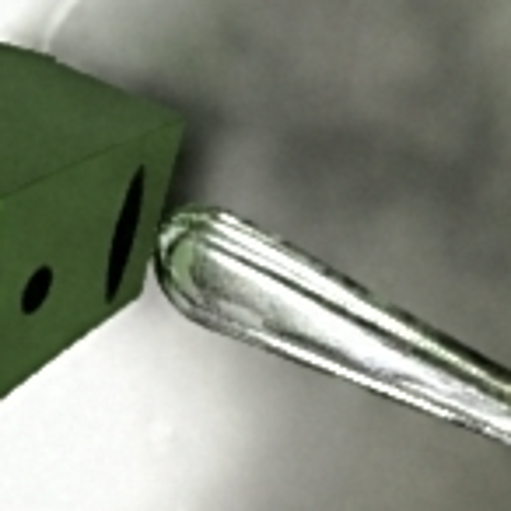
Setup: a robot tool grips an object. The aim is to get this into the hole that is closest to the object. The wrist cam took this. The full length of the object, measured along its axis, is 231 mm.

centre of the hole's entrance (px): (124,236)
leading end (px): (156,239)
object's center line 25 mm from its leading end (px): (276,299)
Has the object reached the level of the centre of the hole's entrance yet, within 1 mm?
no
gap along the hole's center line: 6.0 mm
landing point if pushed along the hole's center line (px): (128,226)
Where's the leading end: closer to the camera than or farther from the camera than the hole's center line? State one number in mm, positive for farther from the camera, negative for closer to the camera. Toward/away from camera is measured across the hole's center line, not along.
-0.2
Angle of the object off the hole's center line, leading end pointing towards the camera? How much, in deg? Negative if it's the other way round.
0
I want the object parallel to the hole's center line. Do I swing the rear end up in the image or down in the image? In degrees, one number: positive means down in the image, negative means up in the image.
0
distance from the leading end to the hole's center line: 2.0 mm
